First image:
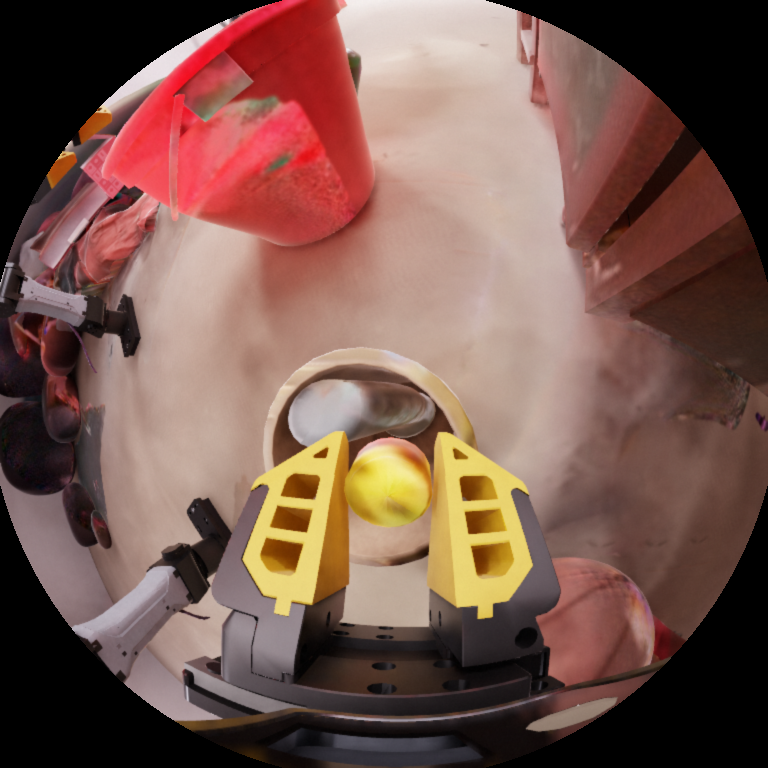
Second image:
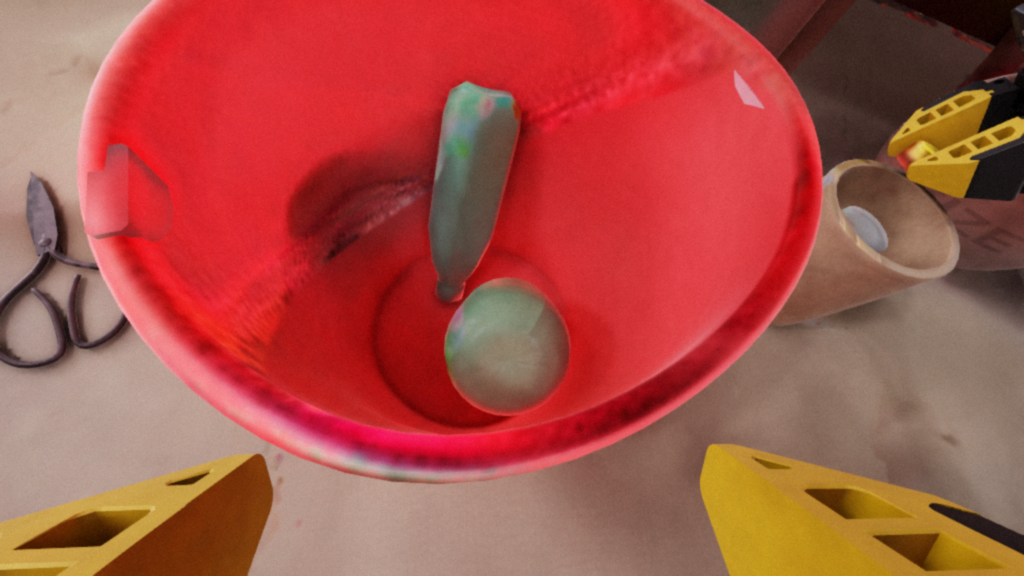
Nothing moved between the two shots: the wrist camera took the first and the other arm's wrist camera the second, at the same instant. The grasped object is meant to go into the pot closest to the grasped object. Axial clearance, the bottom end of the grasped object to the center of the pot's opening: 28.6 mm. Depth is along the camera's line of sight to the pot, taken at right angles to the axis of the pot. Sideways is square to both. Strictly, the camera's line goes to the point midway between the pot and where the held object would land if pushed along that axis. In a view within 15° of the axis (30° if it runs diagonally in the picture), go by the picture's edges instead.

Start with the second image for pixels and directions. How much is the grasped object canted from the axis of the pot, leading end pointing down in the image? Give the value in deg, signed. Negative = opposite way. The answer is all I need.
2
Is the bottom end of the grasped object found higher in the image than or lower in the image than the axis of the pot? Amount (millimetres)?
27 mm higher
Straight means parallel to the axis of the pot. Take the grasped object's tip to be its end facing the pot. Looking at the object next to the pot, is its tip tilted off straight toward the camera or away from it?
Its tip is tilted off toward the camera.
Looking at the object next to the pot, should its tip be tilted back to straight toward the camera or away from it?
Its tip should be tilted back away from the camera.
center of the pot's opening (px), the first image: (354, 470)
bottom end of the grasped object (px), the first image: (391, 473)
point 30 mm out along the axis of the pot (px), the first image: (329, 489)
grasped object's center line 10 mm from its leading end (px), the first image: (389, 486)
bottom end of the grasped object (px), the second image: (911, 167)
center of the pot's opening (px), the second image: (894, 214)
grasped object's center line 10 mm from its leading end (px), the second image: (924, 158)
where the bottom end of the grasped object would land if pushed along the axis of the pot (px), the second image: (878, 187)
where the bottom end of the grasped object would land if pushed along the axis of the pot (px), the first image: (405, 455)
